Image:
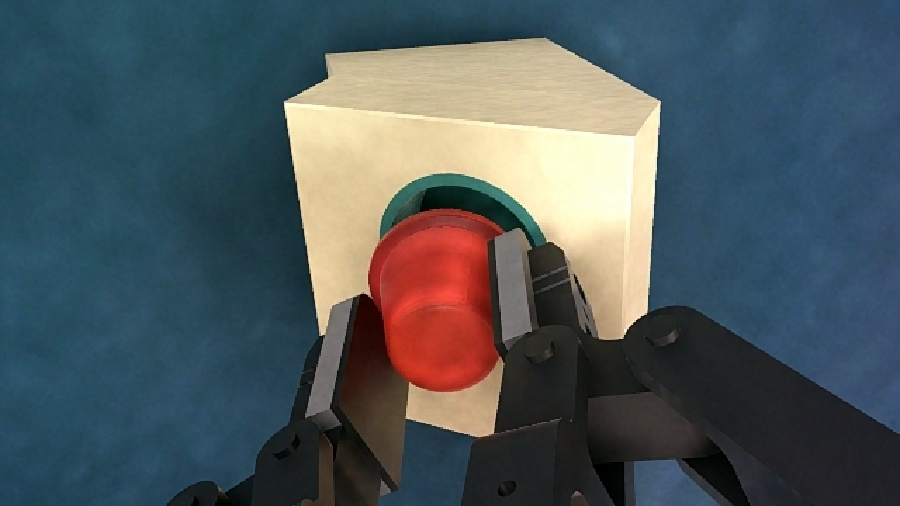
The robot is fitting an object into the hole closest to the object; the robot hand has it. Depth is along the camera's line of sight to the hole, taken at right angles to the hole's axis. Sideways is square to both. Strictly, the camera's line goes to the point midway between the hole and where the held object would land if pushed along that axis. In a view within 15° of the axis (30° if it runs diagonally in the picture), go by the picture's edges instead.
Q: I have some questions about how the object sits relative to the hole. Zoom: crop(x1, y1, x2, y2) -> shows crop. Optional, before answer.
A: crop(290, 50, 640, 400)
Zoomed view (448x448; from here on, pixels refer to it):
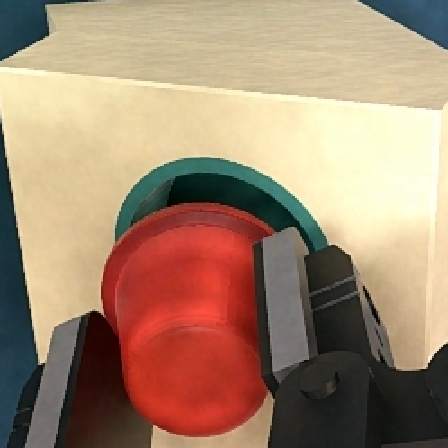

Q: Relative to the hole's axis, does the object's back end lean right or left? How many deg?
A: Right, 19°

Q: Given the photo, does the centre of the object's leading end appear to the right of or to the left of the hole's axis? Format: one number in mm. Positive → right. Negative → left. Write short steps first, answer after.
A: Leading end at [201, 290], hole at [222, 271]
Gap along the axis ≈ 8.2 mm
Pushed straight in, it lands at [221, 268]
Its miss has a component of 2.9 px left
Scale that way ≈ 5.7 px/mm
Offset = 2.9 / 5.7 = 0.5 mm
So: -0.5

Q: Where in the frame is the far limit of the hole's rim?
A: [168, 331]

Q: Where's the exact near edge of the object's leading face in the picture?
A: [256, 216]

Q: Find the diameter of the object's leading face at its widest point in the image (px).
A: 199 px

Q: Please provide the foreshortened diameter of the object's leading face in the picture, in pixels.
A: 169 px

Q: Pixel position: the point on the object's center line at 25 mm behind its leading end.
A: [197, 378]

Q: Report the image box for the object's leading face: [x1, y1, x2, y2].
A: [102, 202, 300, 371]

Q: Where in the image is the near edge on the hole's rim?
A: [282, 204]

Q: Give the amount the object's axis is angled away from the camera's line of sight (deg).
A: 32°

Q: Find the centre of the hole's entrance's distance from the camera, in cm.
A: 19.0 cm

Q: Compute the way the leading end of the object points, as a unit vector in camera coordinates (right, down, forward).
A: [0.02, -0.50, 0.87]

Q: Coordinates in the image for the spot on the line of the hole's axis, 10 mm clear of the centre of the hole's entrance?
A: [198, 299]

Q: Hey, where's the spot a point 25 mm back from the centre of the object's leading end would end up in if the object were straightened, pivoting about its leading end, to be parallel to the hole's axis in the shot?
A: [131, 368]
